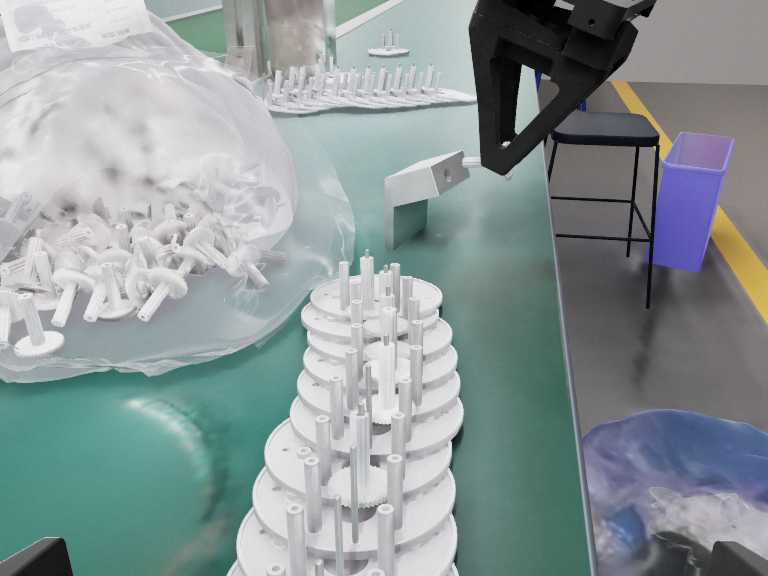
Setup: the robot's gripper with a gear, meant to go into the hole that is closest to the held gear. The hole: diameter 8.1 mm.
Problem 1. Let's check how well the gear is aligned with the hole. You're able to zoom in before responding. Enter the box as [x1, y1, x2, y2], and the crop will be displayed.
[410, 110, 510, 210]
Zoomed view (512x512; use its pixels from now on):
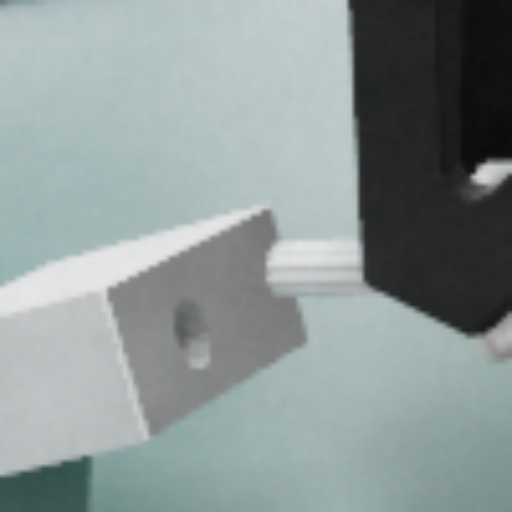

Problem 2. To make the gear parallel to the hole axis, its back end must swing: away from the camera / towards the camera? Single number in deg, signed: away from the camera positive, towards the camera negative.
-2

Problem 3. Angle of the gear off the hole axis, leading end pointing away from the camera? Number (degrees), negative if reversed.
-2

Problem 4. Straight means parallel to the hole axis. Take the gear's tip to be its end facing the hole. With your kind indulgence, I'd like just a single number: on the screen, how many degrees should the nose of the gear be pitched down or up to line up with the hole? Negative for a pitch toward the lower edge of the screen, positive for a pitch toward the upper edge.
-12°

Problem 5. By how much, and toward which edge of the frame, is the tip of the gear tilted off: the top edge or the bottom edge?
12° toward the top edge

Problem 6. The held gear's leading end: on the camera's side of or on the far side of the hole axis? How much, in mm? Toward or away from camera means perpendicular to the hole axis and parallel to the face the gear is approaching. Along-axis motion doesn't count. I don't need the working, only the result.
0 mm
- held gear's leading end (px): (277, 269)
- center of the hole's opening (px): (192, 333)
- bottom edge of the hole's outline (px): (201, 369)
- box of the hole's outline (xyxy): [175, 298, 210, 369]
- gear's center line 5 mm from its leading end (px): (319, 268)
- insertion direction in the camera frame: [-0.82, 0.13, 0.55]
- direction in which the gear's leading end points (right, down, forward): [-0.87, -0.06, 0.49]

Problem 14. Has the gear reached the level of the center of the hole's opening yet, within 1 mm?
no
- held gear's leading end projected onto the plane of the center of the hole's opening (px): (181, 294)
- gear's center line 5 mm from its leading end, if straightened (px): (318, 258)
